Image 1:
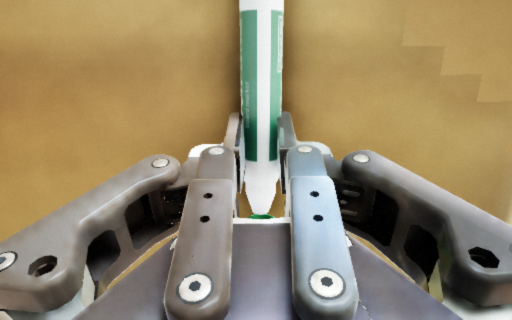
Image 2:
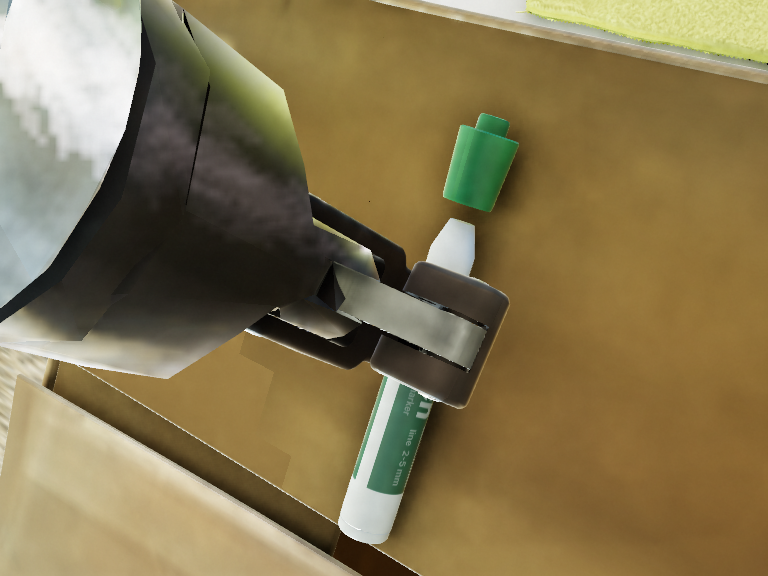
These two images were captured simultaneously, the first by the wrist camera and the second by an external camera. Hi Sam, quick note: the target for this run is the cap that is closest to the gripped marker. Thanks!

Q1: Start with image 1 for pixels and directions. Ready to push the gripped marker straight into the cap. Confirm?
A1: Yes. It's lined up and straight, so push it straight in.
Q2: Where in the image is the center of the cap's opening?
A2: (261, 221)
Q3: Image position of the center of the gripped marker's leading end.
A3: (260, 210)
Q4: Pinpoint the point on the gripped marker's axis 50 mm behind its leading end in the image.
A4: (261, 109)
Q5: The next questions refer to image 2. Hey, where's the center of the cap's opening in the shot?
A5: (466, 204)
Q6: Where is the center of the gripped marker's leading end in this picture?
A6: (462, 222)
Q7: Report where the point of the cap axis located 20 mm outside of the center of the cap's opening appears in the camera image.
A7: (446, 264)
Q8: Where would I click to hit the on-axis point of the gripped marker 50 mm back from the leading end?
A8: (414, 369)
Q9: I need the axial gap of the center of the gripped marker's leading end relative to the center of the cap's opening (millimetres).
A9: 5.7 mm
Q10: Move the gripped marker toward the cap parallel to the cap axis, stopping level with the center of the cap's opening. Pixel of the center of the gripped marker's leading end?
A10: (468, 204)
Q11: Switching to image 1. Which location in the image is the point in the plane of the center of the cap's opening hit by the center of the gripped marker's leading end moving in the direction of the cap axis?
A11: (260, 221)
